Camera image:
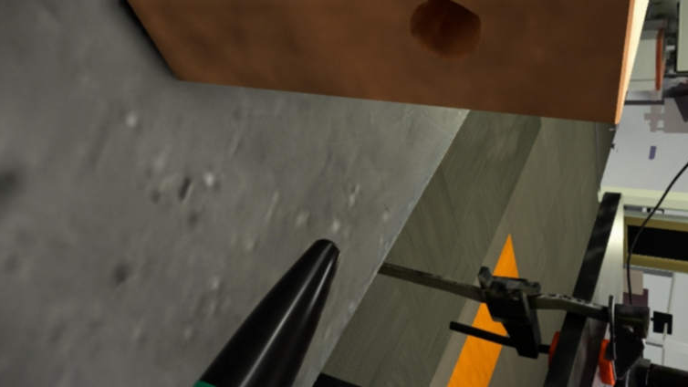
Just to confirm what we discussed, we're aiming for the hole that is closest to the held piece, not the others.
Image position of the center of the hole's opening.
(446, 30)

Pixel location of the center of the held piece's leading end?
(330, 246)

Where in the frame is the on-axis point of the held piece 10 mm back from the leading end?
(291, 310)

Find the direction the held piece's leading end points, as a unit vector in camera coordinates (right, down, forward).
[0.45, -0.73, 0.52]

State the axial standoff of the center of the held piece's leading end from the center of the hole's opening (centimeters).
3.45

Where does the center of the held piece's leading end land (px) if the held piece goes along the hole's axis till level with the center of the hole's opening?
(422, 72)

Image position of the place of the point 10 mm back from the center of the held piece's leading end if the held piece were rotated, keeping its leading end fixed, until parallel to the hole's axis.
(294, 313)

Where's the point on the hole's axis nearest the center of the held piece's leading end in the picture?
(347, 215)

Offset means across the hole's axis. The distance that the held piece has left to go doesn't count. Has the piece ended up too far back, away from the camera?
Yes
